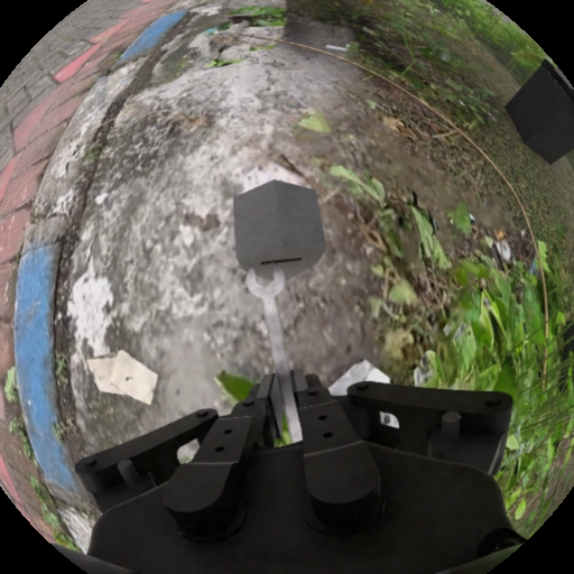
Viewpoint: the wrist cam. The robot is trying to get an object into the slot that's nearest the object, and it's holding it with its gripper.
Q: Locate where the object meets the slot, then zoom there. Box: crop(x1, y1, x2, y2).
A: crop(170, 250, 380, 460)
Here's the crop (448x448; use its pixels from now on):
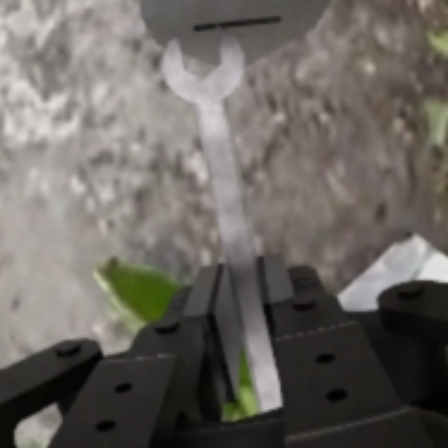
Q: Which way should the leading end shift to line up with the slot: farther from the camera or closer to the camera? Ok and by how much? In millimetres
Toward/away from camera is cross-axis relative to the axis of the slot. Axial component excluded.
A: Hard to tell from this view: probably between 0.0 mm and 11.0 mm farther. A closer look or another angle would help.
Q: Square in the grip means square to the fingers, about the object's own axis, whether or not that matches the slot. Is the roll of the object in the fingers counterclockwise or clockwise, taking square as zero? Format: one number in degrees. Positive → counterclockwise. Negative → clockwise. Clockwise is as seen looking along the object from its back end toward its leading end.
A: 0
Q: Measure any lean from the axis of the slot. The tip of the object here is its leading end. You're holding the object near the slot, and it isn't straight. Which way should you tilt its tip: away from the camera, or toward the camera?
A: toward
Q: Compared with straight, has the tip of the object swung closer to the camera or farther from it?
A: farther
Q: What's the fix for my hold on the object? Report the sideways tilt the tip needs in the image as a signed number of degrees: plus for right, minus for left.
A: 4°
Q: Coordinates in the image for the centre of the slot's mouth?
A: (237, 23)
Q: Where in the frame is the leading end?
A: (197, 30)
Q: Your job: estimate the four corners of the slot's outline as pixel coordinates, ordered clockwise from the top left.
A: (192, 25), (282, 15), (280, 22), (193, 31)
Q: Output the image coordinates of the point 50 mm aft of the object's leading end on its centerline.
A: (231, 208)
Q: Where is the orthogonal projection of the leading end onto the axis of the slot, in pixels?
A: (238, 27)
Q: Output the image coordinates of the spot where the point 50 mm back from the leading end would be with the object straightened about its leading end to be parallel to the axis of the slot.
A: (217, 209)
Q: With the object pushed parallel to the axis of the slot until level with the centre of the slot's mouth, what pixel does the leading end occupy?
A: (196, 26)
